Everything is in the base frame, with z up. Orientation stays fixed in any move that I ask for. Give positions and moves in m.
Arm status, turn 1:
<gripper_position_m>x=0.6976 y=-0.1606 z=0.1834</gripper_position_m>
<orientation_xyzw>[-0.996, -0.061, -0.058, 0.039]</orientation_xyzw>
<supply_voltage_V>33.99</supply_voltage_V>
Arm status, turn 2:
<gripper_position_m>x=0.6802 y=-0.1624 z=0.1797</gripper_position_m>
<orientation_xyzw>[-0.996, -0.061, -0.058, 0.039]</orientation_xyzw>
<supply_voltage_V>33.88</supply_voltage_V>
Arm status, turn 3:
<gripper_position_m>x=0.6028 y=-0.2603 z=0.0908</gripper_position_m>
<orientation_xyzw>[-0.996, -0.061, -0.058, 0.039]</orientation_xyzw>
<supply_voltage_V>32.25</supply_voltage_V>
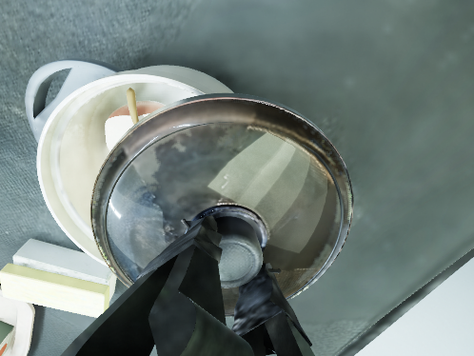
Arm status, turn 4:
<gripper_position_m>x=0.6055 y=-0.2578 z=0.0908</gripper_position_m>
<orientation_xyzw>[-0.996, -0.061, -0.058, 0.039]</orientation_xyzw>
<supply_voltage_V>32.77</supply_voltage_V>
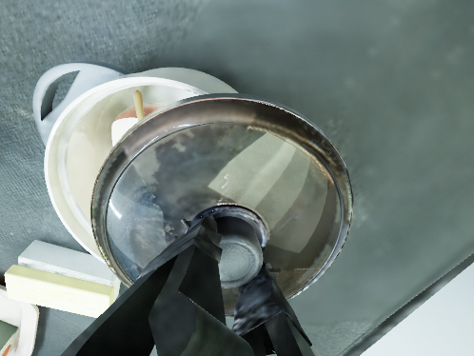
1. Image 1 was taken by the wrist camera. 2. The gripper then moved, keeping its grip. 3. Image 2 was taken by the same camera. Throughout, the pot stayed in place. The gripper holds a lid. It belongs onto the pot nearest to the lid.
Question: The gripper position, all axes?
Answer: x=0.6055 y=-0.2578 z=0.0908
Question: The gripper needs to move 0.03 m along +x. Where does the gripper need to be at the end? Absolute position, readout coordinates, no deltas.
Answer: x=0.6355 y=-0.2578 z=0.0908
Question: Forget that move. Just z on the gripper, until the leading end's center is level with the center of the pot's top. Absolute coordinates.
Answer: x=0.6055 y=-0.2578 z=0.0782
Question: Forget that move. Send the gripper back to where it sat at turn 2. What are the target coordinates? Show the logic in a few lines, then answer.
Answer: Now at x=0.6055 y=-0.2578 z=0.0908
Move by x=0.0747 y=0.0954 z=0.0889
x: 0.6055 + 0.0747 = 0.6802
y: -0.2578 + 0.0954 = -0.1624
z: 0.0908 + 0.0889 = 0.1797
Answer: x=0.6802 y=-0.1624 z=0.1797
